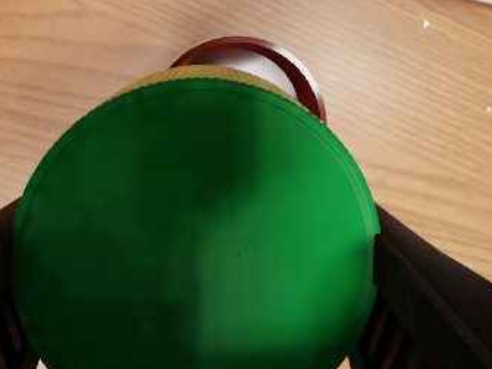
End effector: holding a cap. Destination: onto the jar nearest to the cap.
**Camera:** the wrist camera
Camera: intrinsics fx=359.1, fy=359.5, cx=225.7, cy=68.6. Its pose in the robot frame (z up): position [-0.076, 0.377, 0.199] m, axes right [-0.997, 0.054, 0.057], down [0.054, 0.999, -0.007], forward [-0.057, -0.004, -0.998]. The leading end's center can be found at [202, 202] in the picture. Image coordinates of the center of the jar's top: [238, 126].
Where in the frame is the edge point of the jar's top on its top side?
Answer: [238, 35]
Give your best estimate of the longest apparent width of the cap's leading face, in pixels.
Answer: 278 px
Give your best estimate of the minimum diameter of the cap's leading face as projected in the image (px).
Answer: 267 px
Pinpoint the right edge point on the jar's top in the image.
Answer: [327, 125]
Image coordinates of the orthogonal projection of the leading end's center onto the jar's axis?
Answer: [248, 143]
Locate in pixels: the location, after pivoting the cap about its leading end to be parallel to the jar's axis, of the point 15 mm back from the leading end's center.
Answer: [201, 230]
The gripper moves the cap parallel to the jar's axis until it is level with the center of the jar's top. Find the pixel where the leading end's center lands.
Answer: [203, 171]
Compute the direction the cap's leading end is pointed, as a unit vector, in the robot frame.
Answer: [-0.01, -0.08, -1.00]
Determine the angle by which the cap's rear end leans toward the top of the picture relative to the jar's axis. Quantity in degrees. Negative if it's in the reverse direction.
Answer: -5
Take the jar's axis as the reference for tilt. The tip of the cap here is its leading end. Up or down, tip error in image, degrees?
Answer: Up 5°
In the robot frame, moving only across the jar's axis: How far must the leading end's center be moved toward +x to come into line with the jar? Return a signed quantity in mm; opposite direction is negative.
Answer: -12.0
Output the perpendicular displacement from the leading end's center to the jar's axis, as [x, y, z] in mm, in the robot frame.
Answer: [-12.0, -13.8, 0.0]
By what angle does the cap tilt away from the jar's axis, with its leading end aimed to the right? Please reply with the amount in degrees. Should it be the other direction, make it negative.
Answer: 0
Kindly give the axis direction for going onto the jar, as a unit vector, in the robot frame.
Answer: [0.00, 0.00, -1.00]
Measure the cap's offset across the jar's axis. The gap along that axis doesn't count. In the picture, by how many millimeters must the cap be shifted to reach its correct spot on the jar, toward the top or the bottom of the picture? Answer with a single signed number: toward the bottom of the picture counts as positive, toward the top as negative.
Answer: -14.4 mm
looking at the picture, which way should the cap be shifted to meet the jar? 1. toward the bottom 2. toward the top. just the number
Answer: 2
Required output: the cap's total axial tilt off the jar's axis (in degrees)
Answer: 5°
